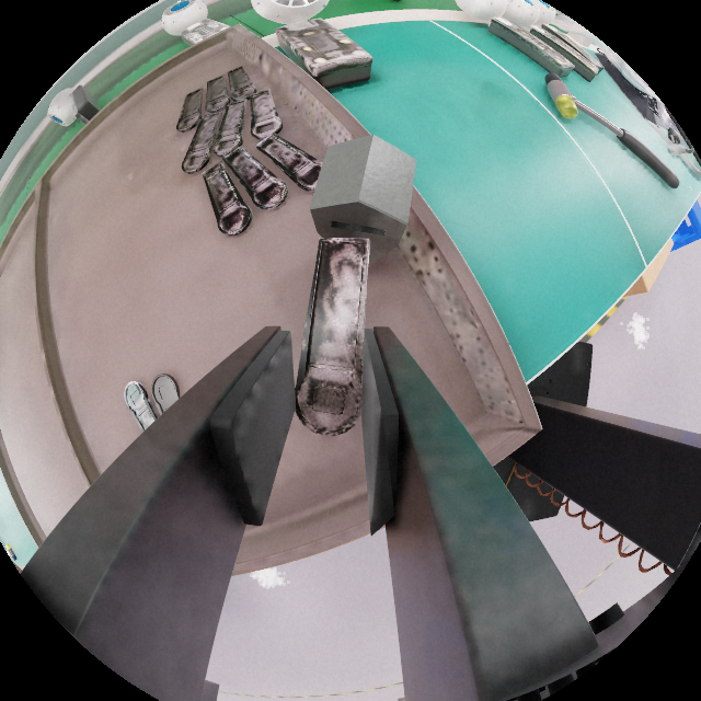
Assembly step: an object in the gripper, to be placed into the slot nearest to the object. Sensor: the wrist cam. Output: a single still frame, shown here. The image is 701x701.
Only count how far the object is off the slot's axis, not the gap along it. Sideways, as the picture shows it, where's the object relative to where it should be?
Too far left
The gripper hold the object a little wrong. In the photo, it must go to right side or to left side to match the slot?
Right side
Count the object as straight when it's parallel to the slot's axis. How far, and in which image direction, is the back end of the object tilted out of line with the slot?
5° to the right
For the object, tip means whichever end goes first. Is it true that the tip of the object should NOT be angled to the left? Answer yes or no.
yes
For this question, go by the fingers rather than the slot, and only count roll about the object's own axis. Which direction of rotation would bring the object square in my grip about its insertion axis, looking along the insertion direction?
Clockwise
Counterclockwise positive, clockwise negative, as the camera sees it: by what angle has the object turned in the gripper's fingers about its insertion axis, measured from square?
11°
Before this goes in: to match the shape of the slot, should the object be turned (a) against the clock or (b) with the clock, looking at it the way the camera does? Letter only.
b
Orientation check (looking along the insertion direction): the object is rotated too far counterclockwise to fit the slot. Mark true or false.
True
